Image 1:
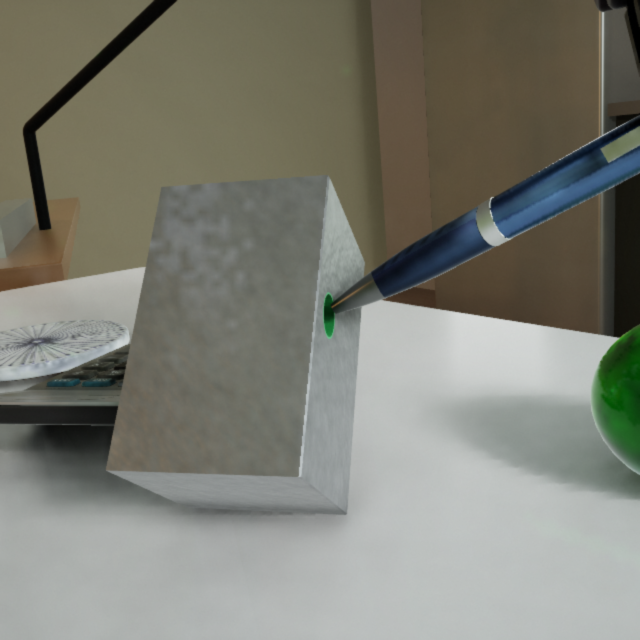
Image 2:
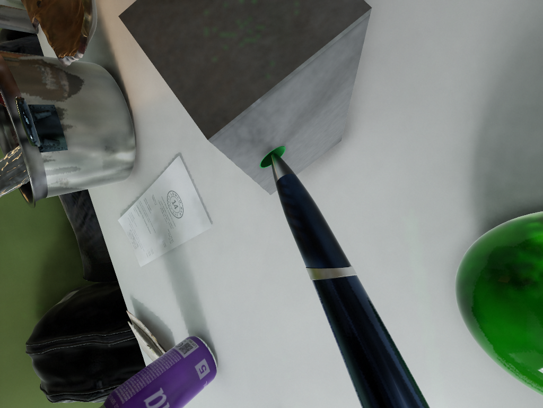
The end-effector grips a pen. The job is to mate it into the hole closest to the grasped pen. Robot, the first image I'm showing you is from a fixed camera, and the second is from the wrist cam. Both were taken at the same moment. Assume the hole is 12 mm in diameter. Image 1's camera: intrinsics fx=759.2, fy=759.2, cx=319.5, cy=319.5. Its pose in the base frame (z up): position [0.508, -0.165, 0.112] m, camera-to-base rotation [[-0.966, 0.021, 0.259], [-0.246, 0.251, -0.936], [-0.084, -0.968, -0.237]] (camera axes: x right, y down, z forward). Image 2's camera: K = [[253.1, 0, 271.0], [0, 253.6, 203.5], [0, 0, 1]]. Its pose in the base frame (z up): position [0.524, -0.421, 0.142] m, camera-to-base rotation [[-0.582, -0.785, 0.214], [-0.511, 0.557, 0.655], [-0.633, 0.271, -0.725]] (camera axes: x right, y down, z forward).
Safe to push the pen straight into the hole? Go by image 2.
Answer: No. Tilt the pen's back end 9° right and 25° farther from the camera, pivoting on its leading end. Shift the pen 0.001 m left and 0.002 m farther from the camera. Then push it straight in.
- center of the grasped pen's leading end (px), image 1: [333, 309]
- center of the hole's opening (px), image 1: [329, 315]
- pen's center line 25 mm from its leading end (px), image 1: [412, 266]
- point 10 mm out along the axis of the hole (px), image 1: [364, 314]
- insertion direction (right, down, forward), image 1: [-0.97, 0.02, 0.26]
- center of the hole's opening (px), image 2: [272, 157]
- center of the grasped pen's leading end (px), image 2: [274, 156]
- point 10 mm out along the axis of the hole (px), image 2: [287, 176]
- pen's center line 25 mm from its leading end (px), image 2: [297, 204]
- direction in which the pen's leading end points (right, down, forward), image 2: [-0.31, -0.76, 0.58]
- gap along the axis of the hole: 0.001 m
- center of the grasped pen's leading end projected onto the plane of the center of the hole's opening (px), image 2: [272, 154]
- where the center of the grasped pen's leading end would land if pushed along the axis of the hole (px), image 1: [330, 309]
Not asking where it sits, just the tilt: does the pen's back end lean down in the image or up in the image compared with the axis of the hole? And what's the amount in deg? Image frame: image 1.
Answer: 26° up
